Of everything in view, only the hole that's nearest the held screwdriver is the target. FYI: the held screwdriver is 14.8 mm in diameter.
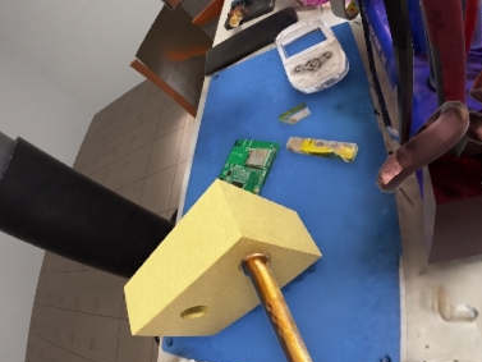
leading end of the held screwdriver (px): [253, 258]
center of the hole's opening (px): [255, 263]
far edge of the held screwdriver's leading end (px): [256, 264]
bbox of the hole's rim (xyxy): [237, 252, 271, 273]
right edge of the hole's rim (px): [272, 255]
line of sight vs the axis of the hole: 63°
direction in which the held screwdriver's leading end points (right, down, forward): [-0.33, -0.65, 0.68]

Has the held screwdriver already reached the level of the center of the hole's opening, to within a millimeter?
yes
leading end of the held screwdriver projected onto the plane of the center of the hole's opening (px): [253, 257]

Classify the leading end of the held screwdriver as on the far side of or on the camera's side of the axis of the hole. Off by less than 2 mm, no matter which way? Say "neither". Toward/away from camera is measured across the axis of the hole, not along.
camera's side

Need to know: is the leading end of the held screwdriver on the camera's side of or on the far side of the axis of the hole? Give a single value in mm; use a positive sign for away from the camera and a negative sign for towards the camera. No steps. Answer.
-7.0
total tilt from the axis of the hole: 2°
